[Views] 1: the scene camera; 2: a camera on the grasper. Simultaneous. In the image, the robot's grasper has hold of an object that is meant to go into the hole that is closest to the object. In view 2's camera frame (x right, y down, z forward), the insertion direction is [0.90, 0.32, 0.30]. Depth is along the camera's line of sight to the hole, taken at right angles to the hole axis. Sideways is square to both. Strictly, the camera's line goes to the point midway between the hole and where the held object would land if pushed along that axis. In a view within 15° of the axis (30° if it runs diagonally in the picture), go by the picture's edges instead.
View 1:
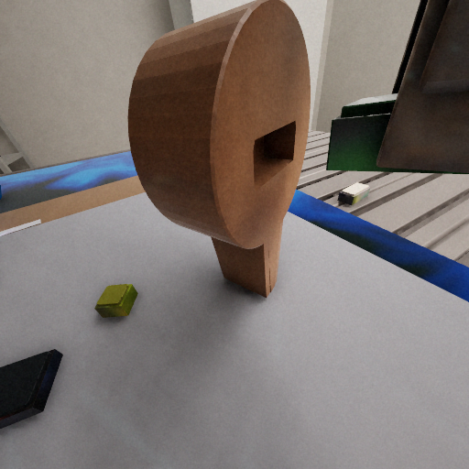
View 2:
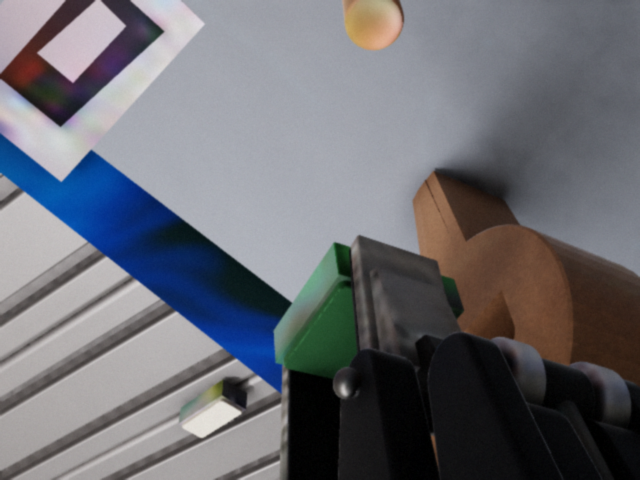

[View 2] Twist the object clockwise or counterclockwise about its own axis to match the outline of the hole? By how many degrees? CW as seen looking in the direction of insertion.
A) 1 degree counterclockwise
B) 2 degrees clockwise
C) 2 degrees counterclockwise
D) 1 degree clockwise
C
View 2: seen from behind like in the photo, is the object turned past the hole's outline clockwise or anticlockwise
clockwise
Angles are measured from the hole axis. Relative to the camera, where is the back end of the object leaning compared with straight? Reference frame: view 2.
Toward the camera
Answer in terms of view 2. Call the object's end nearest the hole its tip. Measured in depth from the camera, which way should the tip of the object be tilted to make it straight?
Toward the camera
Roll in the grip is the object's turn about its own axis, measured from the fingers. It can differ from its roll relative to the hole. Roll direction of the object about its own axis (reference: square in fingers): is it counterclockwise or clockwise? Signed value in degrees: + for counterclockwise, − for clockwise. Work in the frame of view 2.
0
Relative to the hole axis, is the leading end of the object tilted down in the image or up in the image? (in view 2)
Up
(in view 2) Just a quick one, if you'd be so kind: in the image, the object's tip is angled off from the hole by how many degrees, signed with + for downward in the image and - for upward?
-3°
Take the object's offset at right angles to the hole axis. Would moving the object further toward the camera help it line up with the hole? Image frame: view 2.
No
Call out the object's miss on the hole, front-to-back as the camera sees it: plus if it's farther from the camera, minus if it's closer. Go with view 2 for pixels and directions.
-12 mm
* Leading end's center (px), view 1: (344, 129)
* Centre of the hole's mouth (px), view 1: (277, 152)
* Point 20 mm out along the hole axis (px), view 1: (337, 156)
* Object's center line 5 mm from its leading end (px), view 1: (367, 127)
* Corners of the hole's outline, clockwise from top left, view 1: (252, 141), (296, 119), (293, 160), (254, 192)
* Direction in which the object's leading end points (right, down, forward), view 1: [-0.81, -0.21, 0.54]
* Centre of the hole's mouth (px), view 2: (469, 354)
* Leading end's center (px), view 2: (422, 339)
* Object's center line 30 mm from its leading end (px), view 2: (310, 309)
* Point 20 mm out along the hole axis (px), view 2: (404, 334)
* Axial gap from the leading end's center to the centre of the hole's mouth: 21 mm
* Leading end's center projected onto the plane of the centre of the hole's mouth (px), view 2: (495, 362)
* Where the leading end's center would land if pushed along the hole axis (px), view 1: (267, 129)
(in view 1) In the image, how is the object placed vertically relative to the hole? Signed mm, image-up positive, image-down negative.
+7 mm
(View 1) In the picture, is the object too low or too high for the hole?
It's too high in the picture.
